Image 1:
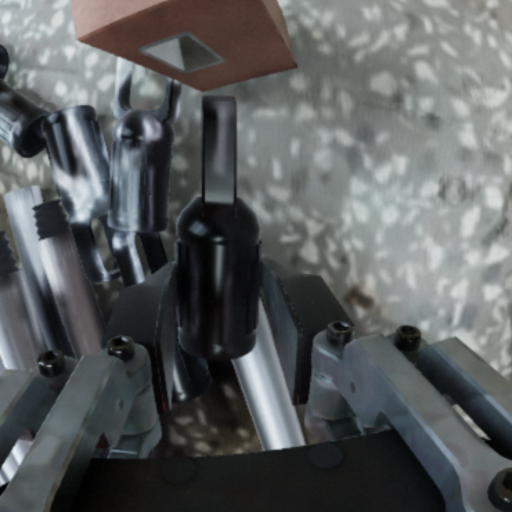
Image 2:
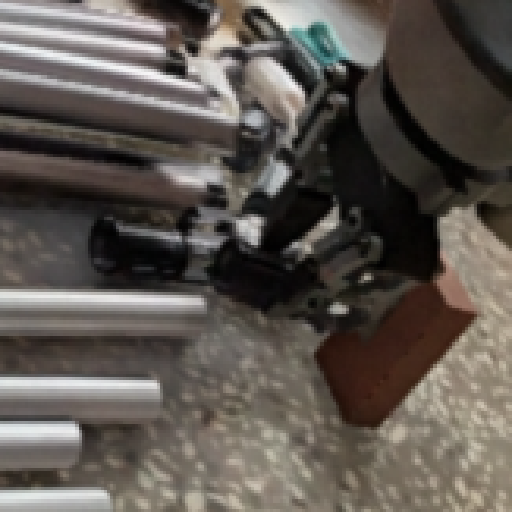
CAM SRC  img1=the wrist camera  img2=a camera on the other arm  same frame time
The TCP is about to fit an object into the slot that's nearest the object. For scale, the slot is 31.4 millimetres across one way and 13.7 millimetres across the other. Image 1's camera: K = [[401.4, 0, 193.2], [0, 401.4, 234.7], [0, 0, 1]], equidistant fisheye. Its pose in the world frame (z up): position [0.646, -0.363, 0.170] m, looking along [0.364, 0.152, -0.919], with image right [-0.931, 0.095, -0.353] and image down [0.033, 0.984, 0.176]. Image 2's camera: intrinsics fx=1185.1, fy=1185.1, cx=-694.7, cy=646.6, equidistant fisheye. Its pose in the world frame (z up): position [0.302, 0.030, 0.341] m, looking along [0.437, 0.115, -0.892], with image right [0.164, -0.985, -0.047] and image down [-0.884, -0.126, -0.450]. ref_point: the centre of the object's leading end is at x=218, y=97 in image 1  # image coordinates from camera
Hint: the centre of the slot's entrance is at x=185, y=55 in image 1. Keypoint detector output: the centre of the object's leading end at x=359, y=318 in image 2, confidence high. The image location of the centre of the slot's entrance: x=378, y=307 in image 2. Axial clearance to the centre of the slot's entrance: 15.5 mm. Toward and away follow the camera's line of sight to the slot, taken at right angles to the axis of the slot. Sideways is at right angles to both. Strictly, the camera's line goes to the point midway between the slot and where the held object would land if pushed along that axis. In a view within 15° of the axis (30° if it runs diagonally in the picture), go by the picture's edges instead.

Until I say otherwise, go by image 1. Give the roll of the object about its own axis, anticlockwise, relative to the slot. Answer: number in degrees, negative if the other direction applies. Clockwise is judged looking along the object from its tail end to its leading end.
-18

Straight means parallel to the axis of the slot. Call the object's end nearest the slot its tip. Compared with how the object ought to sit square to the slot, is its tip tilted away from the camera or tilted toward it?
Toward it

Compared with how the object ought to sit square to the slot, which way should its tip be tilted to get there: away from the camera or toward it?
Away from the camera

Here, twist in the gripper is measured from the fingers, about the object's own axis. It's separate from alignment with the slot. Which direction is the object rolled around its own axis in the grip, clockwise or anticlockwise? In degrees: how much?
2° anticlockwise

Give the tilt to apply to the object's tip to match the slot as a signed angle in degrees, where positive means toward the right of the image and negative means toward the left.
-13°

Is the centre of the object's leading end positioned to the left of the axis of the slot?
no

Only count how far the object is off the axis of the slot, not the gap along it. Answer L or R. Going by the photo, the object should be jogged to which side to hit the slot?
L
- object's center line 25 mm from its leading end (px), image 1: x=216, y=177
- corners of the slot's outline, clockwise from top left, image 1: x=143, y=50, x=186, y=35, x=221, y=60, x=184, y=71
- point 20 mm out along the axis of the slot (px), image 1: x=198, y=115
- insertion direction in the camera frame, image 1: [-0.20, -0.97, -0.11]
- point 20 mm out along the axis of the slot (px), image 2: x=352, y=301
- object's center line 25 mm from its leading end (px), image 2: x=321, y=301
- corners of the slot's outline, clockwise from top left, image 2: x=388, y=275, x=401, y=297, x=367, y=339, x=355, y=317
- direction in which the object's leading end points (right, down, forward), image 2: [0.96, 0.23, -0.19]
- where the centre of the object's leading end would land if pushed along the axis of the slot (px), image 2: x=379, y=323
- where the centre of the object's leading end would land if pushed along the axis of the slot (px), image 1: x=208, y=52

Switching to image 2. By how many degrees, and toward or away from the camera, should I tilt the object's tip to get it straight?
11 degrees, away from the camera.
